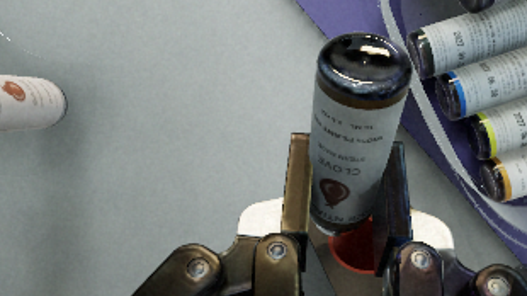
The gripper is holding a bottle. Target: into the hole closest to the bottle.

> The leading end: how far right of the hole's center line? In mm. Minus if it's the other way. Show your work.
Leading end at x=336, y=217, hole at x=364, y=243
Gap along the axis ≈ 13.8 mm
Pushed straight in, it lands at x=332, y=241
Its miss has a component of 31.6 px left
Scale that way ≈ 2.65 px/mm
Offset = 31.6 / 2.65 = 11.9 mm
Answer: -11.9
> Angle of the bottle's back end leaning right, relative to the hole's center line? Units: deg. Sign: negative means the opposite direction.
+1
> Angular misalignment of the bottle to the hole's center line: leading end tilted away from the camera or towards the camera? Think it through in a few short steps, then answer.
If it were straight, the bottle would be seen about 41° from end-on
It's seen about 34° from end-on
Its back end leans 41 - 34 = 7° towards the camera, so its leading end points away from the camera
Answer: Away
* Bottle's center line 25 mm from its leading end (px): x=344, y=173
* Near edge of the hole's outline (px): x=360, y=269
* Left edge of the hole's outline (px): x=332, y=236
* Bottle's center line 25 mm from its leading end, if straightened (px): x=344, y=166
